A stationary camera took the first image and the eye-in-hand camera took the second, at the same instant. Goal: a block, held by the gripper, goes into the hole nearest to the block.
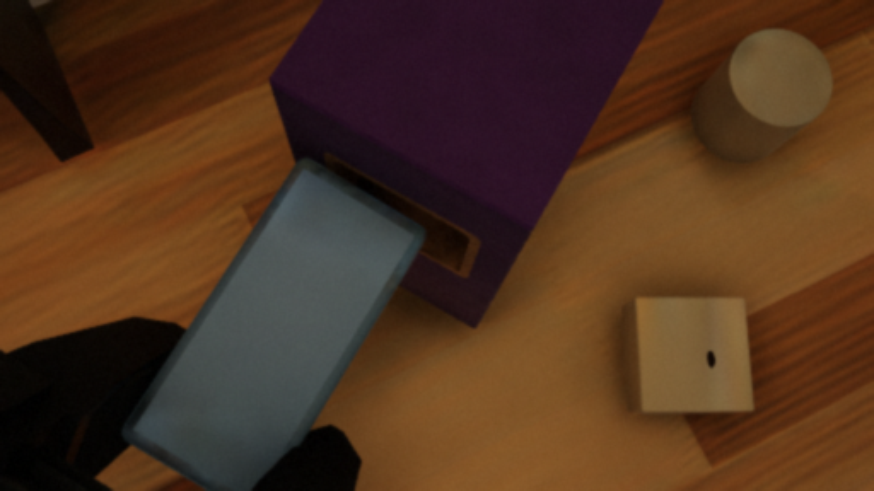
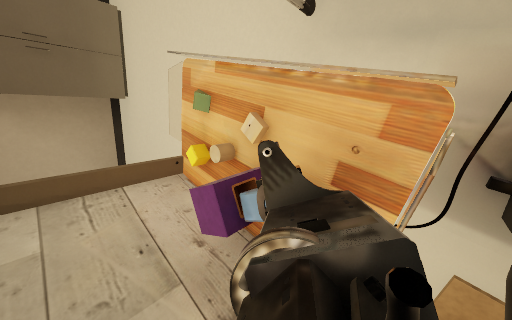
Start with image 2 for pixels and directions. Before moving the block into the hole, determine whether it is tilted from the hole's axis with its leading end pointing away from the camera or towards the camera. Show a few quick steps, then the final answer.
If it were straight, the block would be seen about 41° from end-on
It's seen about 45° from end-on
Its back end leans 45 - 41 = 4° away from the camera, so its leading end points towards the camera
Answer: Towards
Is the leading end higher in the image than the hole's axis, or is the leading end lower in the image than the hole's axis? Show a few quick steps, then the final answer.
Leading end at (250, 204), hole at (248, 196)
Gap along the axis ≈ 1.1 mm
Pushed straight in, it lands at (250, 204)
Its miss has a component of 7.5 px down in the image
Scale that way ≈ 0.99 px/mm
Offset = 7.5 / 0.99 = 7.6 mm
Answer: Lower
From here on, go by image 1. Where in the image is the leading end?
(365, 204)
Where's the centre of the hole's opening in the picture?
(400, 220)
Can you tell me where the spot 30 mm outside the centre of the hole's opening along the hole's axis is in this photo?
(321, 348)
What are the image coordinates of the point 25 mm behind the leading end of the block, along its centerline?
(298, 311)
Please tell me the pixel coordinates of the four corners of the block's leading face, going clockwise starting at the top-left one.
(302, 151), (431, 229), (419, 250), (308, 183)
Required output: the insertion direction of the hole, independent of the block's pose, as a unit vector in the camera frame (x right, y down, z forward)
[0.50, -0.83, 0.24]
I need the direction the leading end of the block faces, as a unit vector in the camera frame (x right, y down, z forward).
[0.51, -0.84, 0.18]
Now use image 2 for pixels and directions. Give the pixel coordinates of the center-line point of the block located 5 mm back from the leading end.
(254, 203)
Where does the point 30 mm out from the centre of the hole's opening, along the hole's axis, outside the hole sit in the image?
(269, 194)
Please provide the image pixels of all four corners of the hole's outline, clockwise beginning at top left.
(233, 187), (254, 179), (262, 205), (241, 216)
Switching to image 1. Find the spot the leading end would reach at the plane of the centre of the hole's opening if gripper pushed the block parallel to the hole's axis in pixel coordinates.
(367, 200)
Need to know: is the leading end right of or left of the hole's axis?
Left
